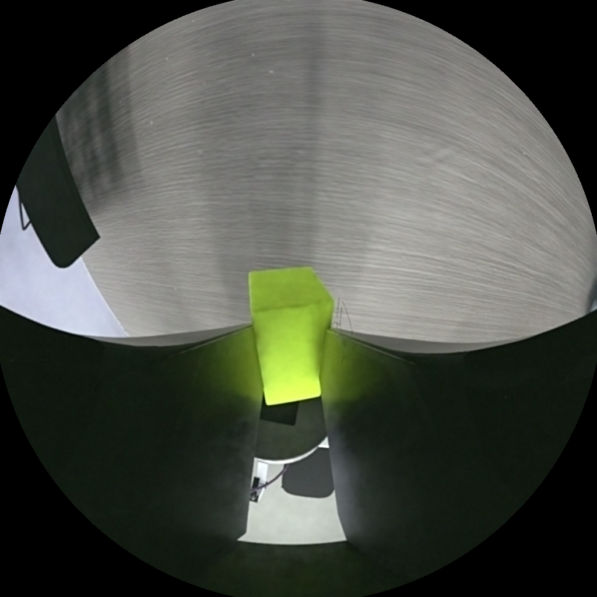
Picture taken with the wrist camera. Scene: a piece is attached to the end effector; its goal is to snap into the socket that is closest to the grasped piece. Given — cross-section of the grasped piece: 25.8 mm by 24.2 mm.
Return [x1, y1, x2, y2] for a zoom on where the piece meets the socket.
[190, 260, 450, 520]
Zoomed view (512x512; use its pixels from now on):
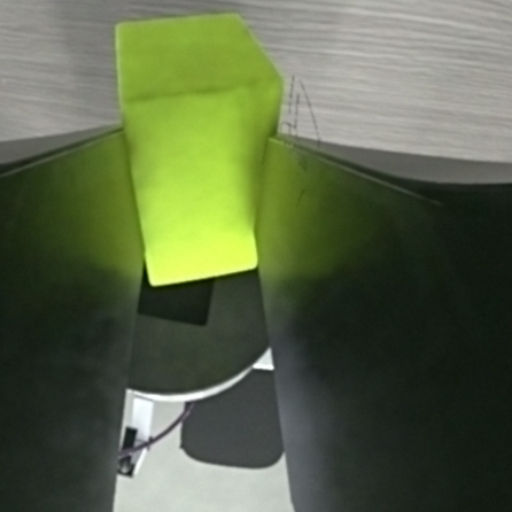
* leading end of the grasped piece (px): (193, 234)
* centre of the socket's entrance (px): (165, 269)
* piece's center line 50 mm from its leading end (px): (189, 49)
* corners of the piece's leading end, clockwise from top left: (138, 202), (229, 189), (257, 268), (151, 287)
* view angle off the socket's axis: 21°
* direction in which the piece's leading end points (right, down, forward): [-0.02, 0.85, 0.52]
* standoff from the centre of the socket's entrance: 24.9 mm
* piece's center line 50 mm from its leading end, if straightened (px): (189, 85)
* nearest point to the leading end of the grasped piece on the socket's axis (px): (158, 233)
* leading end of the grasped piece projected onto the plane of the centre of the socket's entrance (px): (195, 269)
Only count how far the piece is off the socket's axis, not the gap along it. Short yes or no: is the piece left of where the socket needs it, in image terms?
No
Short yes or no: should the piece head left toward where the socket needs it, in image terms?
Yes
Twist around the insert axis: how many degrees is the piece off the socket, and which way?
22°, counterclockwise
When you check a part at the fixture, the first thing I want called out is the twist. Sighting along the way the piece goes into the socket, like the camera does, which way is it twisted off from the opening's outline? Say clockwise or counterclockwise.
counterclockwise
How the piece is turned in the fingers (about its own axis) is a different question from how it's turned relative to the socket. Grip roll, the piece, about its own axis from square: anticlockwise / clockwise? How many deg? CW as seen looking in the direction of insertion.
anticlockwise, 12°
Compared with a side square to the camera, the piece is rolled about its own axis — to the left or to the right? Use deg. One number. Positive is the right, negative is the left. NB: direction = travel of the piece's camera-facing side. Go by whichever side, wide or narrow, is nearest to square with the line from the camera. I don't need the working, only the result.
+10
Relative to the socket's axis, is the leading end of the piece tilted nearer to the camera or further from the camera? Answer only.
nearer
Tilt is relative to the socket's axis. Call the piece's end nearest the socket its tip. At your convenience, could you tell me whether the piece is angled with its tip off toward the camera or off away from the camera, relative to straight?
Toward
